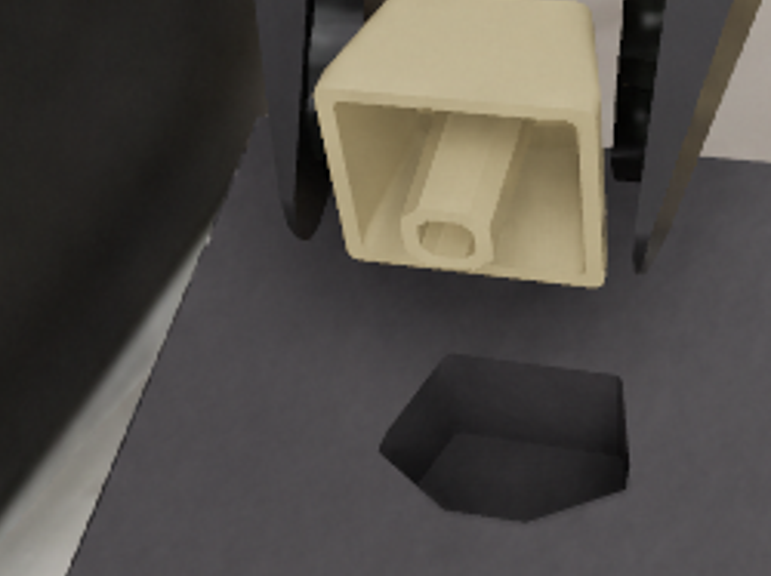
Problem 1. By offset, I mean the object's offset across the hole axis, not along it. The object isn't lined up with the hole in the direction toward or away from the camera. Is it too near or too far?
Too far
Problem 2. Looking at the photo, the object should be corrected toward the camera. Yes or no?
Yes
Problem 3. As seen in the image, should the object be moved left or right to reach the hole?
Right
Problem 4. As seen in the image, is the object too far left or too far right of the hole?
Too far left
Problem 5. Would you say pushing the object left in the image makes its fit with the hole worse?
Yes
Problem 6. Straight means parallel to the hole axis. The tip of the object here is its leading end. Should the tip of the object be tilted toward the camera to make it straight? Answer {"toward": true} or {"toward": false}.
{"toward": true}
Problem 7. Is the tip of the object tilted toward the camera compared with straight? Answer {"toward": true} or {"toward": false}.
{"toward": false}
